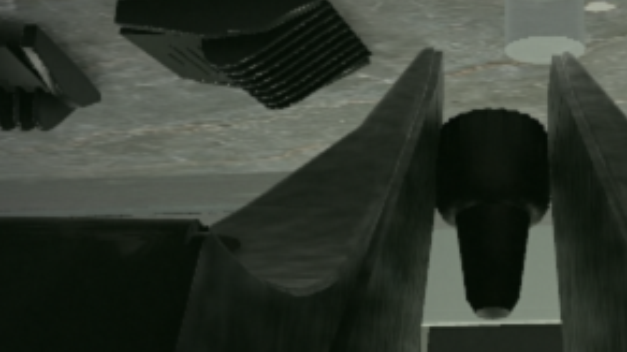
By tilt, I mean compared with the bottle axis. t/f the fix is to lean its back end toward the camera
false
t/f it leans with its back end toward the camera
true
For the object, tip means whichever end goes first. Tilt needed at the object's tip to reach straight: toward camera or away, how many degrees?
Toward, 13°
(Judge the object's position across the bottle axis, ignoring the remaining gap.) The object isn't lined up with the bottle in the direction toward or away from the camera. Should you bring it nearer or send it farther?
Farther
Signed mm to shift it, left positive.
-7.5 mm
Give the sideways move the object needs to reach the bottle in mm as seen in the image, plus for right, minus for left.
+7.5 mm
